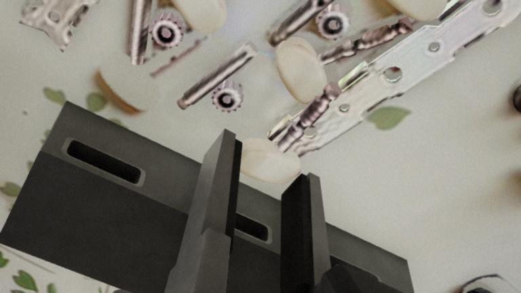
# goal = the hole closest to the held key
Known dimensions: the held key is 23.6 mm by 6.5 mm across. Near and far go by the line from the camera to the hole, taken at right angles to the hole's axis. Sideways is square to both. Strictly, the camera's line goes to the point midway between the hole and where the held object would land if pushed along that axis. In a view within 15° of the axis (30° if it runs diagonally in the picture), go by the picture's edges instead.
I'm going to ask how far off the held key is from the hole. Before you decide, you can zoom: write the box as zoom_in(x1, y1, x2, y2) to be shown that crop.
zoom_in(120, 3, 410, 293)
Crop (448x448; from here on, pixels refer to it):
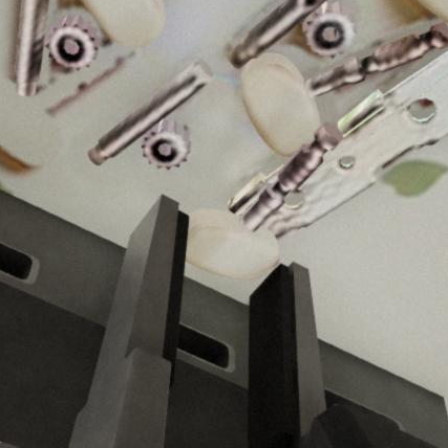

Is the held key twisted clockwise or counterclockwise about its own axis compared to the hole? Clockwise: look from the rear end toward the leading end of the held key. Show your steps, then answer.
Across its leading end, its midline runs from (176, 254) to (242, 276)
Matched to the hole, that would run from (176, 247) to (243, 283)
So it's rolled about 14° counterclockwise
=> counterclockwise

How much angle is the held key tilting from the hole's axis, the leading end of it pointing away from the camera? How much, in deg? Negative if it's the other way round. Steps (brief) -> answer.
Leading end at (210, 265)
30 mm back along its center line: (294, 172)
If it were straight, that would be at (289, 166)
The difference has a component of 0.2 px toward the camera
At about 2.28 px/mm, that's 0.2 / 2.28 = 0.1 mm
Its rear end leans asin(0.1 / 30) = 0° that way
=> 0

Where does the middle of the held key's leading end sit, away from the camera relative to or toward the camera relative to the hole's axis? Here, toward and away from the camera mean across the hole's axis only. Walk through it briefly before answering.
Leading end at (210, 265), hole at (182, 337)
Gap along the axis ≈ 22.3 mm
Pushed straight in, it lands at (159, 329)
Its miss has a component of 7.7 px toward the camera
Scale that way ≈ 2.79 px/mm
Offset = 7.7 / 2.79 = 2.8 mm
=> toward

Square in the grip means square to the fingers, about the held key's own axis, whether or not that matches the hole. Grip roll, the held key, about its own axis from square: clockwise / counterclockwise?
counterclockwise

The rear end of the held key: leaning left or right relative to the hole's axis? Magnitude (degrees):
right, 3 degrees

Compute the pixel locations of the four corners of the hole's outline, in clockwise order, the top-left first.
(135, 304), (228, 345), (228, 370), (132, 328)

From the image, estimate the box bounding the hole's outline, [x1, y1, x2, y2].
[132, 304, 228, 370]

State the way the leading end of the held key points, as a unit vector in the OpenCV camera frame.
[-0.56, 0.64, 0.53]

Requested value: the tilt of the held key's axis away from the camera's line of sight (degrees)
55 degrees
